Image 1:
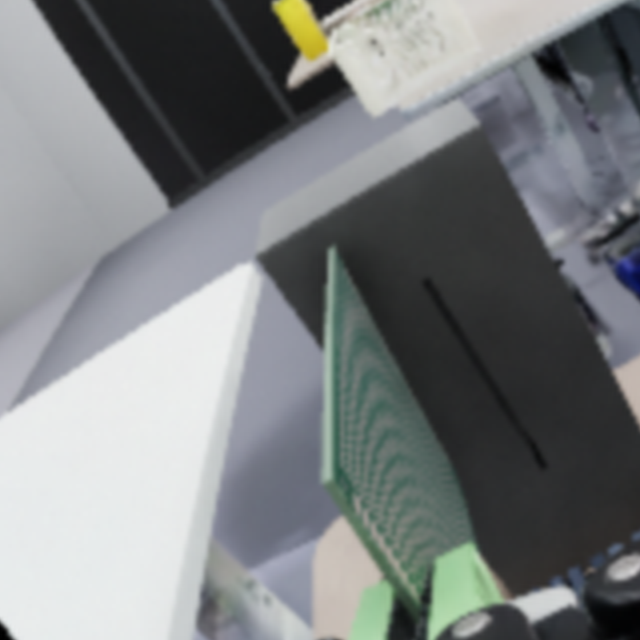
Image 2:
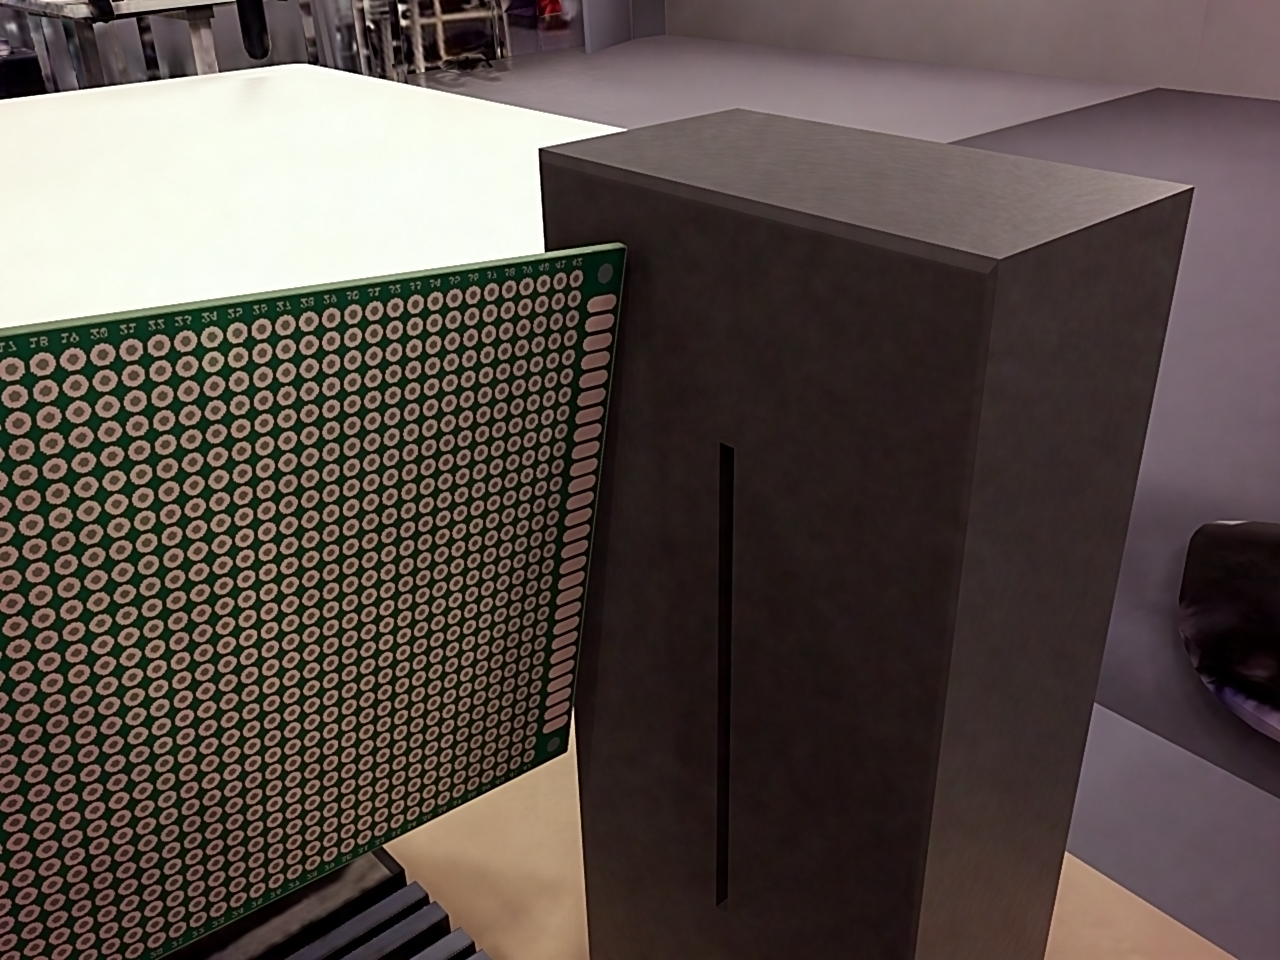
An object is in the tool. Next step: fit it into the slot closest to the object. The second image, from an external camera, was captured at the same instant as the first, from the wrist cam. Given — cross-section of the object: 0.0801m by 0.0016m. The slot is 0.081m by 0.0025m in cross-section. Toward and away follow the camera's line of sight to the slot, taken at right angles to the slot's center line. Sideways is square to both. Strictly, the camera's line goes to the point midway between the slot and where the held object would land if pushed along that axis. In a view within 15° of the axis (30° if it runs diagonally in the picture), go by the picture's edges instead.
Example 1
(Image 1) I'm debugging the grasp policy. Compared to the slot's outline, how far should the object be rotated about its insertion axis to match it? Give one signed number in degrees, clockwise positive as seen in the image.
-5°
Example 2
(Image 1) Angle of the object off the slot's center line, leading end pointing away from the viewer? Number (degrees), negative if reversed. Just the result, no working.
7
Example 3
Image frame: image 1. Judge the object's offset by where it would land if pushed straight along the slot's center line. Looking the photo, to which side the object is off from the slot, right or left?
Left
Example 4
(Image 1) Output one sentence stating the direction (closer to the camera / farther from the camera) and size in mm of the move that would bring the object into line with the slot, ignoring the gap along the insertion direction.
Move it 17.5 mm farther from the camera.
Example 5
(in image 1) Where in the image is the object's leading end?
(396, 369)
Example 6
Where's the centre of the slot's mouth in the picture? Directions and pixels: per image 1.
(490, 382)
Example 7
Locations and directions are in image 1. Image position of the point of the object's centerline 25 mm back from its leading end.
(403, 407)
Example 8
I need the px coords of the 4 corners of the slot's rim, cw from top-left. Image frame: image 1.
(421, 281), (428, 277), (548, 467), (542, 470)
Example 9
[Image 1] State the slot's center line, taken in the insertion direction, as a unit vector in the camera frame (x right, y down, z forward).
[-0.17, -0.38, 0.91]
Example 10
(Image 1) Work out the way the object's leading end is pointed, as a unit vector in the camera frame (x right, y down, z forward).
[-0.15, -0.27, 0.95]
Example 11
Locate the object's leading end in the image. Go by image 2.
(591, 524)
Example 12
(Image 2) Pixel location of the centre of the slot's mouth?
(723, 705)
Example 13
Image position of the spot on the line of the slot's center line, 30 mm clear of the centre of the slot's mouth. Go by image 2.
(554, 809)
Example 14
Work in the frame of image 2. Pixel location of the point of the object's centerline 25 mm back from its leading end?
(441, 575)
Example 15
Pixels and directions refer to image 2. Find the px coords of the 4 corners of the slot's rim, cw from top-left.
(719, 442), (734, 448), (727, 916), (716, 907)
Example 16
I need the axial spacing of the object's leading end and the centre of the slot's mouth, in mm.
6.3 mm
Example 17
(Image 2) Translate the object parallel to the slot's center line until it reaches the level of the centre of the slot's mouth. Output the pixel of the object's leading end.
(625, 509)
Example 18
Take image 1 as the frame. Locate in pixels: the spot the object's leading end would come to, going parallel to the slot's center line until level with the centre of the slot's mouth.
(394, 359)
